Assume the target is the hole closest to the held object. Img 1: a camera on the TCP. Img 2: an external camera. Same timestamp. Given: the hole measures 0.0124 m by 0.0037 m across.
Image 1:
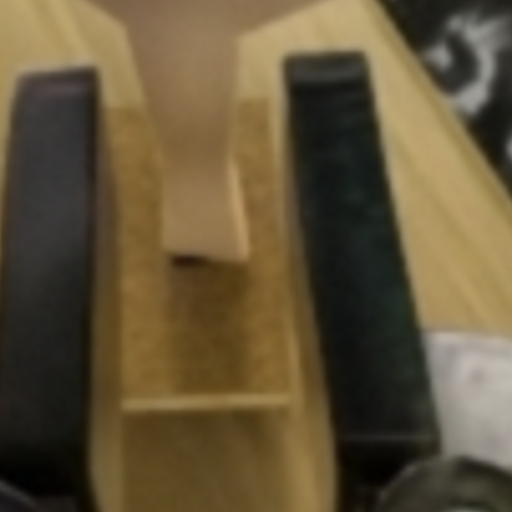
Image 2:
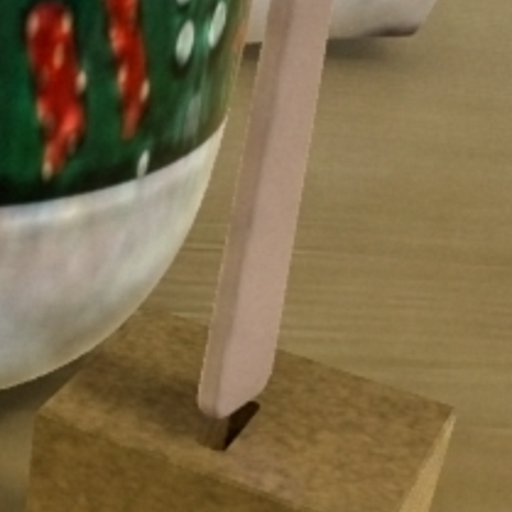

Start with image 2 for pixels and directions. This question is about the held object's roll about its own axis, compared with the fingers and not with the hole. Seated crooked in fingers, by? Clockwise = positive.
+12°
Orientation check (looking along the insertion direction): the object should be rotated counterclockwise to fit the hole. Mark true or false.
True
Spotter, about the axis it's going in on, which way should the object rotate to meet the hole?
Counterclockwise
